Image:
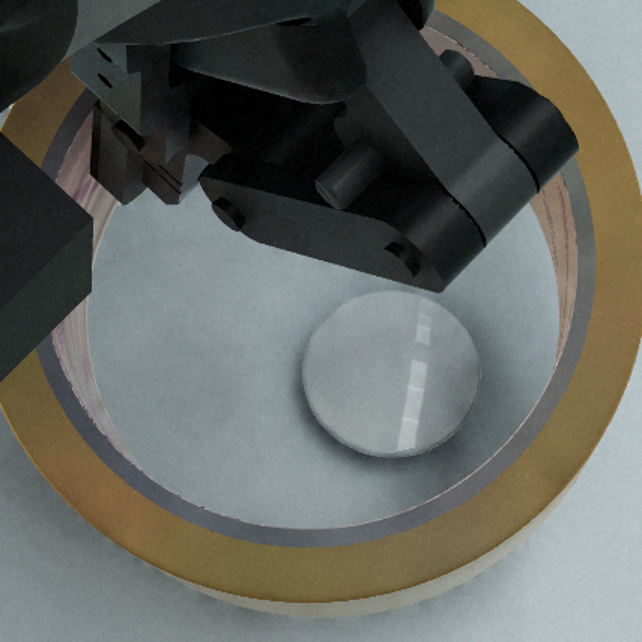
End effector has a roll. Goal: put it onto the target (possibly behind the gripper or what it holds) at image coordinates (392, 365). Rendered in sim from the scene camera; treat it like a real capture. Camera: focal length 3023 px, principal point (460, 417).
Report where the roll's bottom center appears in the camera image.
(323, 316)
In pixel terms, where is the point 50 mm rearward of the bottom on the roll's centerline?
(311, 268)
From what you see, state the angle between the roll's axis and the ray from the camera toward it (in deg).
8°
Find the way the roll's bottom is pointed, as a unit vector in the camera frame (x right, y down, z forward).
[-0.01, 0.10, 0.99]
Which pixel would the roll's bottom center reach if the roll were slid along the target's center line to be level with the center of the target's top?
(322, 363)
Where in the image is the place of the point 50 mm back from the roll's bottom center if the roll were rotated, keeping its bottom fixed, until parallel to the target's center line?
(327, 182)
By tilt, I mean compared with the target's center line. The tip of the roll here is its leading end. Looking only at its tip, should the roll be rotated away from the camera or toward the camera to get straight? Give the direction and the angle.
Toward the camera, 15°
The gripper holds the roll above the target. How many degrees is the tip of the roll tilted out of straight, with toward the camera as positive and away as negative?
-15°
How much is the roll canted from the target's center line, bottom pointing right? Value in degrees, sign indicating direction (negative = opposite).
+2
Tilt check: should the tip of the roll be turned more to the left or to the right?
left
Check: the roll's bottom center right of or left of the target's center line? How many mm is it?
Left, 12 mm
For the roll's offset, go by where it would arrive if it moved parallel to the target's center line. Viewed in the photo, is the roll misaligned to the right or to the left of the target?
Left
